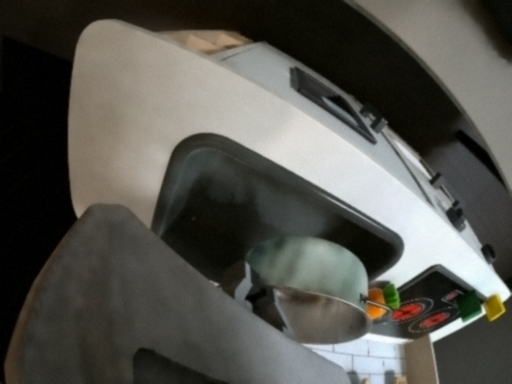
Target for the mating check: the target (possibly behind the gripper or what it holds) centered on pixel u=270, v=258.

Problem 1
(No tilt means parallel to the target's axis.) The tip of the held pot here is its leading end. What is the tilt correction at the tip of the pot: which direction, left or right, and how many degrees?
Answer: Left, 9°
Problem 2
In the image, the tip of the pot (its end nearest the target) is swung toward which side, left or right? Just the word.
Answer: right
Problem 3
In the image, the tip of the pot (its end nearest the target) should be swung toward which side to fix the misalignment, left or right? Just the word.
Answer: left
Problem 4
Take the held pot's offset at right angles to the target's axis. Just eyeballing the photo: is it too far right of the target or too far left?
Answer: It's too far right.
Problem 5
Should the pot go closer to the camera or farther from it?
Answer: Farther
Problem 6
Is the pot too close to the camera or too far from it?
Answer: Too close
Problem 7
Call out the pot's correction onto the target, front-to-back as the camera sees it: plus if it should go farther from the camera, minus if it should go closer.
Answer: +9.0 mm
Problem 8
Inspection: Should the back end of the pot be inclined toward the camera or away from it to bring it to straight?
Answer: The back end should be inclined 2° toward the camera.
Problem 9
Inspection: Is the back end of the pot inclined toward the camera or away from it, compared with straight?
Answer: The back end is inclined 2° away from the camera.
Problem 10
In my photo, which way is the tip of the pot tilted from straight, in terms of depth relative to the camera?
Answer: Toward the camera
